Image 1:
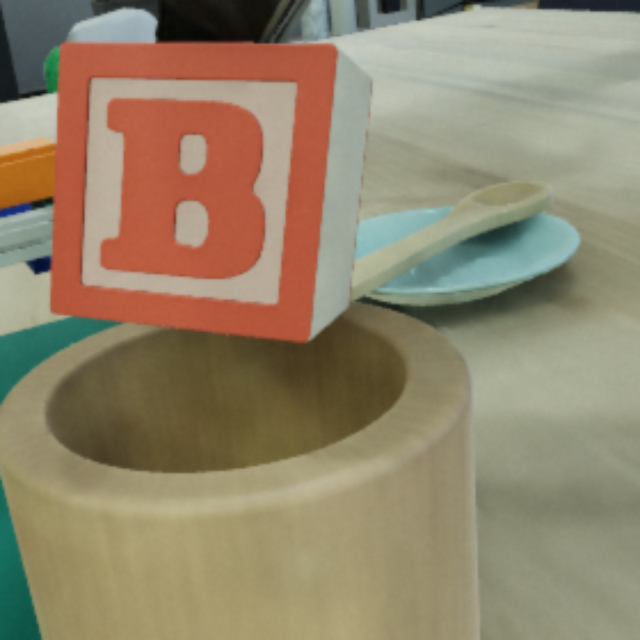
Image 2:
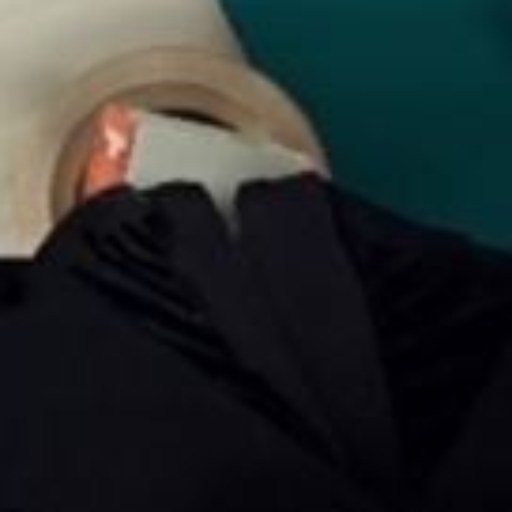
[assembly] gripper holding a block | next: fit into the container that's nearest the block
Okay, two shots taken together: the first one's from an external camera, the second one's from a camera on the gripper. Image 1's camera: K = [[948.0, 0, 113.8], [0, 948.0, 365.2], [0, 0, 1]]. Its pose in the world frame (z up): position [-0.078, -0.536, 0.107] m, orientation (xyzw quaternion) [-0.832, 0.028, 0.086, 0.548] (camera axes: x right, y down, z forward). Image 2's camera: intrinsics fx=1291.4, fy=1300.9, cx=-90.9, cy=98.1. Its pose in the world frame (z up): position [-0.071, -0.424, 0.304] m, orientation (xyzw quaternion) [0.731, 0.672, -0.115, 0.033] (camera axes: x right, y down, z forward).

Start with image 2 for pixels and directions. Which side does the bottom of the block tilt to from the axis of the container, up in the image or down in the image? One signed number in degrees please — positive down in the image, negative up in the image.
-11
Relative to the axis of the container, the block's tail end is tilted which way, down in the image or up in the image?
Down
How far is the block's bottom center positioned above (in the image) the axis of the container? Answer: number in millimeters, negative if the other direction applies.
0.0
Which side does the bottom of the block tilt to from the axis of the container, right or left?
Left
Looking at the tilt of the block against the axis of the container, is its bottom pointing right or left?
Left
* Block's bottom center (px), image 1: (210, 310)
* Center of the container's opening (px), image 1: (220, 378)
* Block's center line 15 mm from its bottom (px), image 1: (220, 184)
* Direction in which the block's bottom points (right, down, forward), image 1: [-0.05, 0.98, 0.21]
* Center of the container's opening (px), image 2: (169, 201)
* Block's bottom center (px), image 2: (168, 199)
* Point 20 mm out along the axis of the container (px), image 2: (167, 197)
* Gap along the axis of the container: 9.1 mm
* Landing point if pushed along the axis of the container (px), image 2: (169, 201)
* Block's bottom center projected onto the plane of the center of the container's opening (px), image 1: (220, 378)
